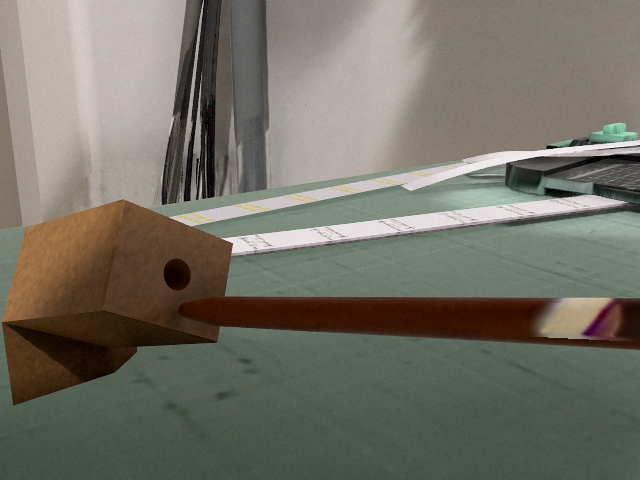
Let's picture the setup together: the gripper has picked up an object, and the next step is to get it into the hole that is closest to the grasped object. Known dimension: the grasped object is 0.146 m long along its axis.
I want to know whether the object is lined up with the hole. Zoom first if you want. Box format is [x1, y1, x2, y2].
[140, 210, 290, 360]
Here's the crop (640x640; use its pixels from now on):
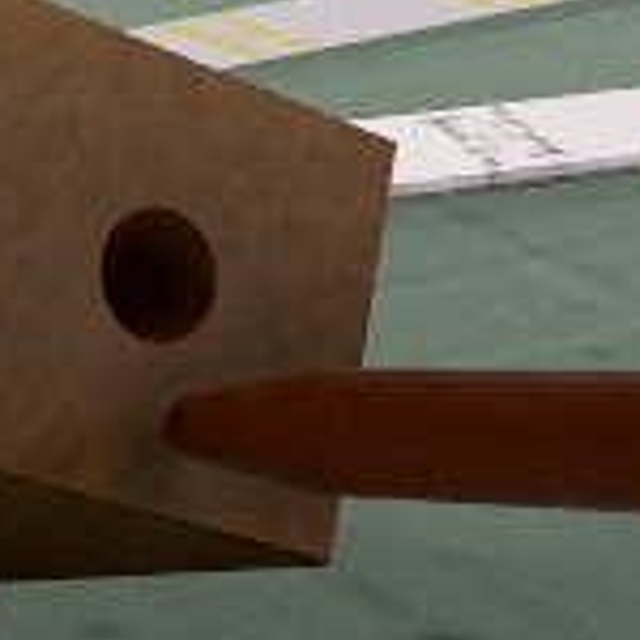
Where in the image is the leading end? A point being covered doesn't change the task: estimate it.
(190, 427)
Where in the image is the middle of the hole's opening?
(159, 274)
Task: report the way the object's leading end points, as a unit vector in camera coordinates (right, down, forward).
[-0.72, 0.05, 0.69]
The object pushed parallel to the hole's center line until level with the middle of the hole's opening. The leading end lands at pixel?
(164, 429)
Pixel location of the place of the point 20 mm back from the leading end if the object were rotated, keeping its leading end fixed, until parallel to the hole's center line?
(437, 402)
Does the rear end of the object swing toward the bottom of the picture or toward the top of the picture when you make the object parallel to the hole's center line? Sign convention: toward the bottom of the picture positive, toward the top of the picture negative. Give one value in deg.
-4
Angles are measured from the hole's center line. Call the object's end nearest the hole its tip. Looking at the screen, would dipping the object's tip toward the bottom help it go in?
Yes
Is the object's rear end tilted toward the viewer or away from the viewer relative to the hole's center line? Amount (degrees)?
toward, 2 deg
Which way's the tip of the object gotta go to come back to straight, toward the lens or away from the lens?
Toward
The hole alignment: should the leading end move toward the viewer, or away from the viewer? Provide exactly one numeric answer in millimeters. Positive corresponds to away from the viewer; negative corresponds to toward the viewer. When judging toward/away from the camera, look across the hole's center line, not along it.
0.8
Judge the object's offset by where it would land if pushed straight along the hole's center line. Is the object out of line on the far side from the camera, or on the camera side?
On the camera side, 0.8 mm.
